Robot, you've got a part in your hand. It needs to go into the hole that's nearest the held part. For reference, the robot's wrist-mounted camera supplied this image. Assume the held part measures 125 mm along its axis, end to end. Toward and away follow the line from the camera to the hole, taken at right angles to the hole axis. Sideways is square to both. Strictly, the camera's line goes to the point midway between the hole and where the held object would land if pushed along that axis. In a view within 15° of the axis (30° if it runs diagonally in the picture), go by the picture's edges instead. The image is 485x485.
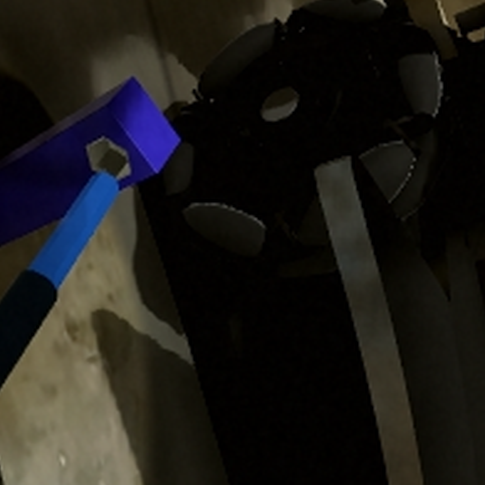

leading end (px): (105, 183)
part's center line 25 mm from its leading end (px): (70, 237)
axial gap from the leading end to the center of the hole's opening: 6 mm
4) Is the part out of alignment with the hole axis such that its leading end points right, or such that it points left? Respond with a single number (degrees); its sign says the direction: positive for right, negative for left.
-4
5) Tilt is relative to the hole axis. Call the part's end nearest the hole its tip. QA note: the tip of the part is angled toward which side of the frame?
Left
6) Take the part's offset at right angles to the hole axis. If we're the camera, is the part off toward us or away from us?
away from us
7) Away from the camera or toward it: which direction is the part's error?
Away from the camera.
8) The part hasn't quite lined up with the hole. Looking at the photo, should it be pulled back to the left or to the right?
It should be pulled back to the left.
